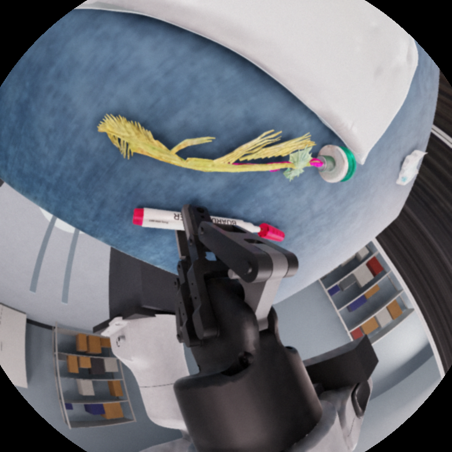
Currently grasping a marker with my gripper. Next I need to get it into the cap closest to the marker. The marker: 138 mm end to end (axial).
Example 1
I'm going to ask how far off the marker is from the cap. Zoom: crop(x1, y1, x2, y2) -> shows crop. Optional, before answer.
crop(200, 180, 300, 280)
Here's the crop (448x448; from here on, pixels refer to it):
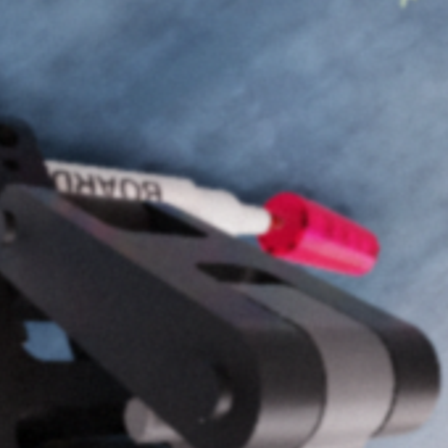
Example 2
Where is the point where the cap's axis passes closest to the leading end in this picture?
(280, 223)
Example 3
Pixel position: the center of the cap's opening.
(281, 223)
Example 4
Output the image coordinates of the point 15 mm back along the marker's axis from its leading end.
(237, 218)
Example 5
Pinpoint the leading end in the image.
(282, 223)
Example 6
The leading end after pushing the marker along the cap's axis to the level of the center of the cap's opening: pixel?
(283, 223)
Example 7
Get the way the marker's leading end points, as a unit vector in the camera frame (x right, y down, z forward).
[0.85, 0.09, 0.51]
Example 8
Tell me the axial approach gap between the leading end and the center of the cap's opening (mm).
0.3 mm
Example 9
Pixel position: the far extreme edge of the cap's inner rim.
(263, 217)
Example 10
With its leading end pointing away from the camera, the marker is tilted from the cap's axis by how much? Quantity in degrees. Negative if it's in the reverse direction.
-7
